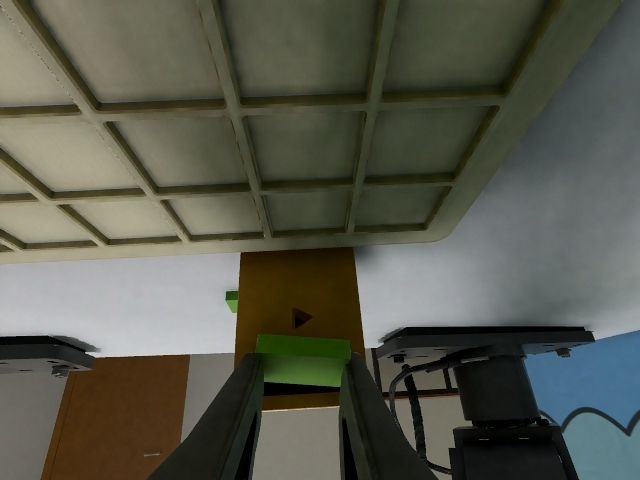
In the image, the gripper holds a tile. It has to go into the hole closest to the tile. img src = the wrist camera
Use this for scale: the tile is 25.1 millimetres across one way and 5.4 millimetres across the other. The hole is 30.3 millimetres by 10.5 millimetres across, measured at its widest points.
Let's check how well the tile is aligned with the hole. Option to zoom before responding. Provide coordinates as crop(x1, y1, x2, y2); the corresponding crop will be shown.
crop(220, 300, 390, 470)
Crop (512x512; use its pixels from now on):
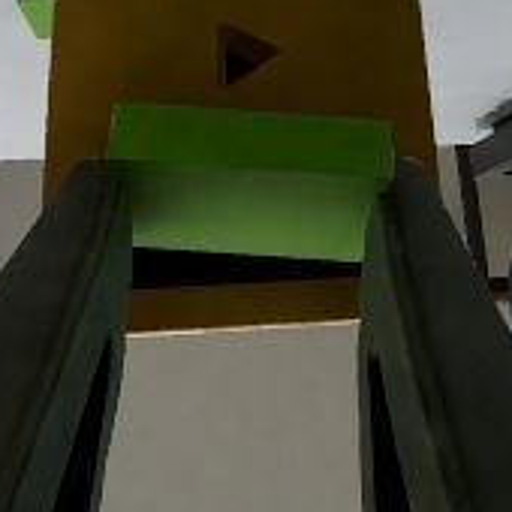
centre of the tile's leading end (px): (247, 229)
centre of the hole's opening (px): (244, 231)
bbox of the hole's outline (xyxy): [106, 174, 383, 292]
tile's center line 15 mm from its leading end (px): (249, 179)
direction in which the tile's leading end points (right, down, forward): [-0.06, 0.63, 0.77]
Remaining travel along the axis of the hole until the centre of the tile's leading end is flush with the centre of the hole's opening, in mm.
Unclear when looking along the axis: probably 0 to 9 mm. A side view would help.
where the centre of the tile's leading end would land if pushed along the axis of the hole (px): (249, 233)
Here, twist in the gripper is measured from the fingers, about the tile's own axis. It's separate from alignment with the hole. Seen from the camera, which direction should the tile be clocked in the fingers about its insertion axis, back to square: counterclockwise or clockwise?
counterclockwise
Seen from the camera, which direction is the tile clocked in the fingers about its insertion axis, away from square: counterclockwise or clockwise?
clockwise
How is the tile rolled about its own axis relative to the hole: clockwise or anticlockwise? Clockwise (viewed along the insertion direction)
clockwise
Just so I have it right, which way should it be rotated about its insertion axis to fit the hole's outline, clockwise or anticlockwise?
Anticlockwise
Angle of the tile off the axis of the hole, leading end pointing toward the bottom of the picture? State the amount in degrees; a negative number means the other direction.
12
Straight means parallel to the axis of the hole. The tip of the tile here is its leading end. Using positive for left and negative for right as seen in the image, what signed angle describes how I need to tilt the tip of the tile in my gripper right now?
-4°
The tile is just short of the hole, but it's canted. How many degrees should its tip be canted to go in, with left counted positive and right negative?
-4°
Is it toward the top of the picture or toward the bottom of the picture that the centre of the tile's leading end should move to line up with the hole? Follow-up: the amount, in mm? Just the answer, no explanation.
0.1 mm up
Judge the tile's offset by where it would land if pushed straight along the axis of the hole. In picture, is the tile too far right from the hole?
Yes
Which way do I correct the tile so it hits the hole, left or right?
left
